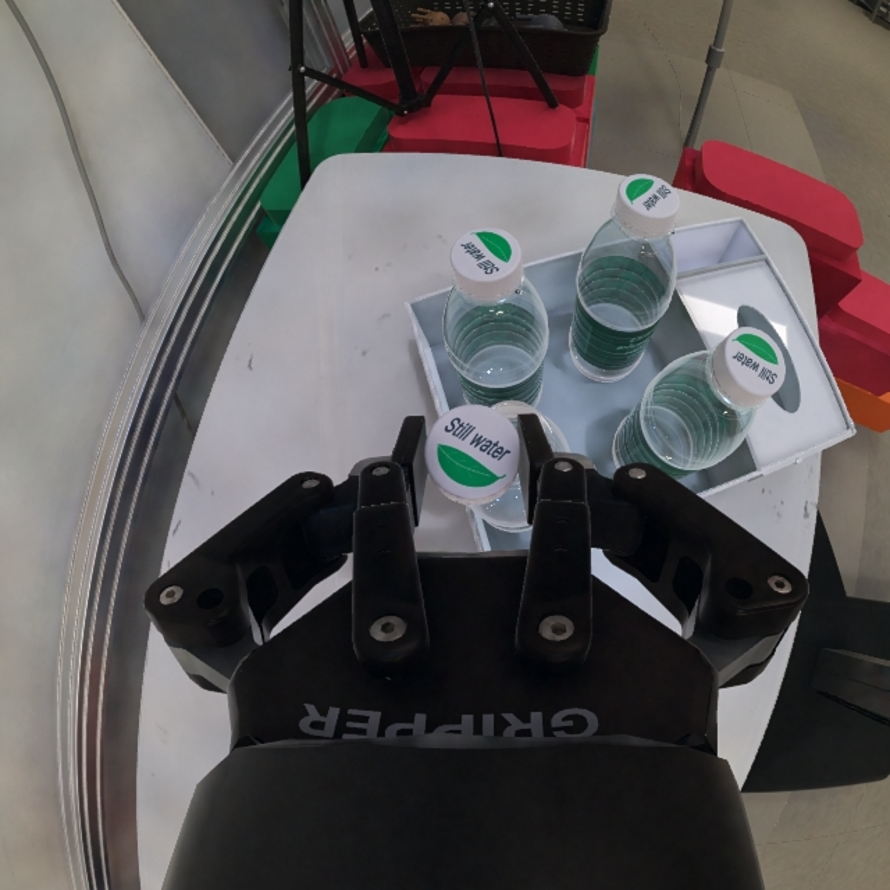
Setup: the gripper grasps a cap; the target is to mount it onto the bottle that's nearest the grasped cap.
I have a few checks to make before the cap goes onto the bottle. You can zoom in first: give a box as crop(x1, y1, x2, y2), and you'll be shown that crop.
crop(340, 380, 560, 600)
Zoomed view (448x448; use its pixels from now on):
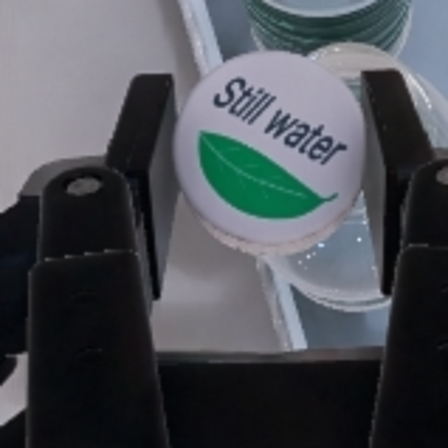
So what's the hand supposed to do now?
Swing the cap's top 5° left, pivoting on its leading end. Move the cap 13.7 mm right and 10.9 mm up in the image. Then push it straight on.
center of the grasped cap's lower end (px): (271, 161)
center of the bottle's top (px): (348, 107)
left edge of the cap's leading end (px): (178, 163)
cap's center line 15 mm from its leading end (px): (270, 144)
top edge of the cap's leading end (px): (270, 70)
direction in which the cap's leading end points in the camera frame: [0.07, 0.21, 0.98]
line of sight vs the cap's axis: 10°
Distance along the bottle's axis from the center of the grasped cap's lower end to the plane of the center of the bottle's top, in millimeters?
Hard to tell when looking along the axis: probably 0 to 17 mm. A look from the side would settle it.
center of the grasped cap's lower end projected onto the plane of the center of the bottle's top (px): (274, 168)
